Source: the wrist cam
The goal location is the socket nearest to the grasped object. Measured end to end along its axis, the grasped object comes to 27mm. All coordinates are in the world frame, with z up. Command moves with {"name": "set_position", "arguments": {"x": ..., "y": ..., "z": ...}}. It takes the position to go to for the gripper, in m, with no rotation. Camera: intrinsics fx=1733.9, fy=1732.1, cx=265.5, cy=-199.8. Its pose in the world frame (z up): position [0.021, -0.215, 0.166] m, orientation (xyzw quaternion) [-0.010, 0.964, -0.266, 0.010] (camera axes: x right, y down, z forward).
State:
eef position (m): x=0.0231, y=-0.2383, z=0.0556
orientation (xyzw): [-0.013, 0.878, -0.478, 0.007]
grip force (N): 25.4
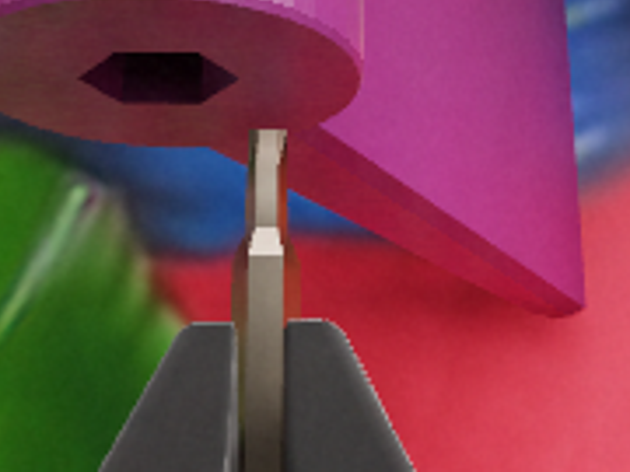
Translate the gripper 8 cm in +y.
{"name": "set_position", "arguments": {"x": 0.0231, "y": -0.1583, "z": 0.0556}}
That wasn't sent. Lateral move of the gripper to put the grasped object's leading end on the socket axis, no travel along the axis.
{"name": "set_position", "arguments": {"x": 0.0301, "y": -0.2383, "z": 0.0633}}
